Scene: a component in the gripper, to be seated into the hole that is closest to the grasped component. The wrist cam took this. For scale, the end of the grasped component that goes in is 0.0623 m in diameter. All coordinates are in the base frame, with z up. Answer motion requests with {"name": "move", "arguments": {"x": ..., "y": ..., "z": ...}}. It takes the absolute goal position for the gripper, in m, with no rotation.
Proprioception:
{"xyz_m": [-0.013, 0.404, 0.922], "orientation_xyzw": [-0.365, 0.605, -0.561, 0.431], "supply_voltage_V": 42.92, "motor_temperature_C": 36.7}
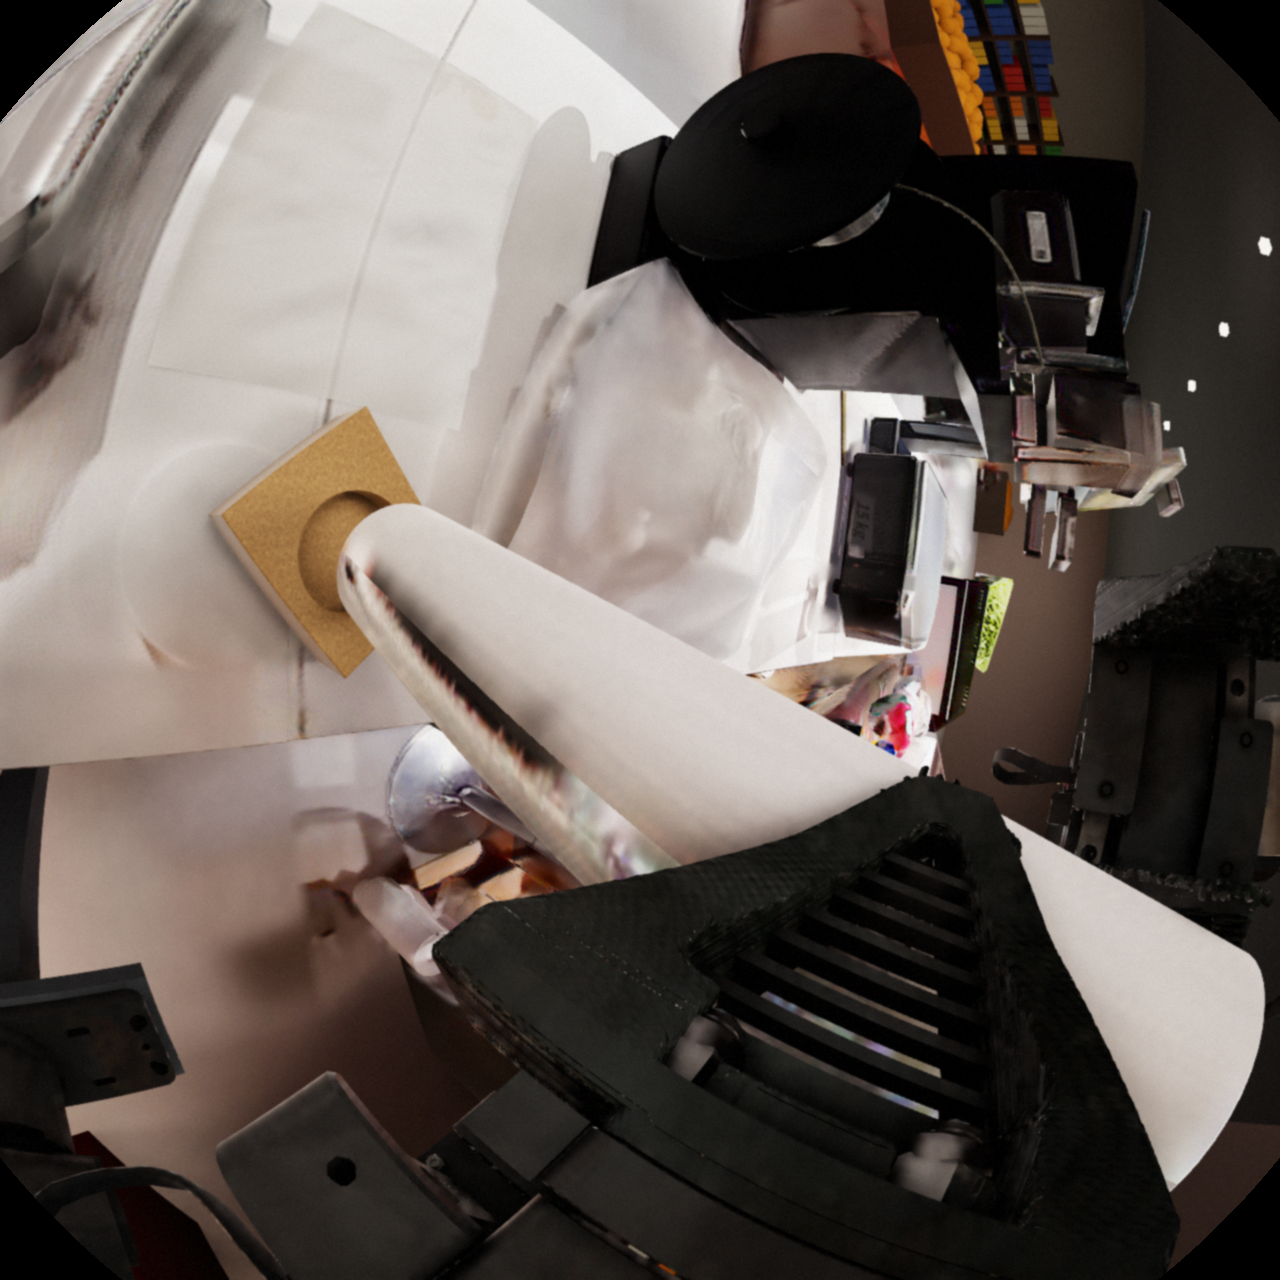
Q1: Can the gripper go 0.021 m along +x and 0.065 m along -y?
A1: {"name": "move", "arguments": {"x": 0.008, "y": 0.339, "z": 0.922}}
